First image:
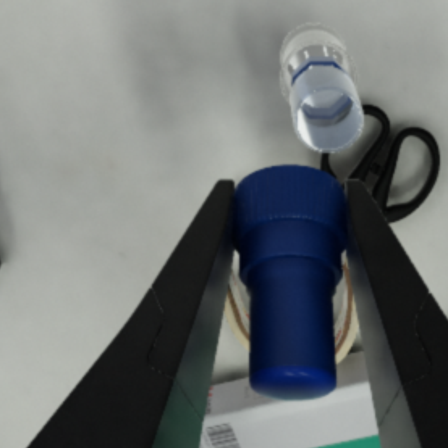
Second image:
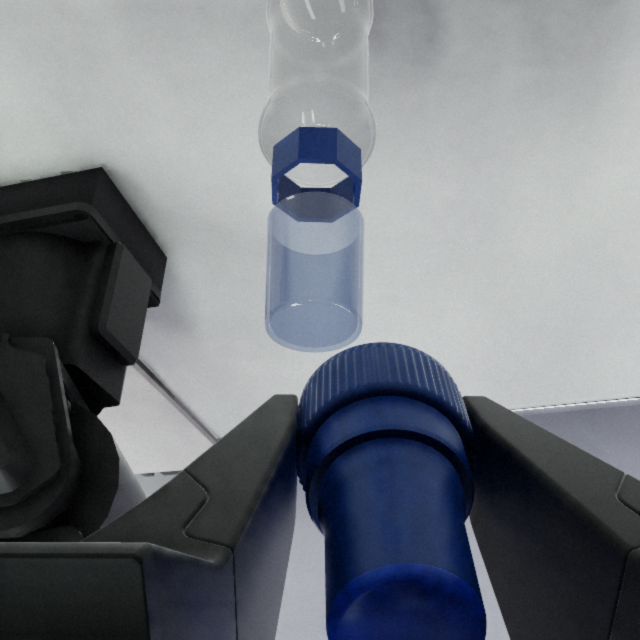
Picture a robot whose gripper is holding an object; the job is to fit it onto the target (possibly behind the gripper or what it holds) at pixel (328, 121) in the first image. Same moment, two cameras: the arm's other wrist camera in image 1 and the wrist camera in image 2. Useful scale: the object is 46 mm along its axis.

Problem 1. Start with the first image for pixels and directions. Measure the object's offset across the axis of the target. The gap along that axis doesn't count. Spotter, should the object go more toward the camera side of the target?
Yes
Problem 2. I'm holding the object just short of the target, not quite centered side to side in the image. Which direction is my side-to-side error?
Leftward.
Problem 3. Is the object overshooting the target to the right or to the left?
left
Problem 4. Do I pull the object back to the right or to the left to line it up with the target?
right
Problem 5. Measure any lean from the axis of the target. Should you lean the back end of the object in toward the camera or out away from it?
toward
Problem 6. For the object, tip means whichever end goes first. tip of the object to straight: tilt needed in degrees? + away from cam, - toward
+33°
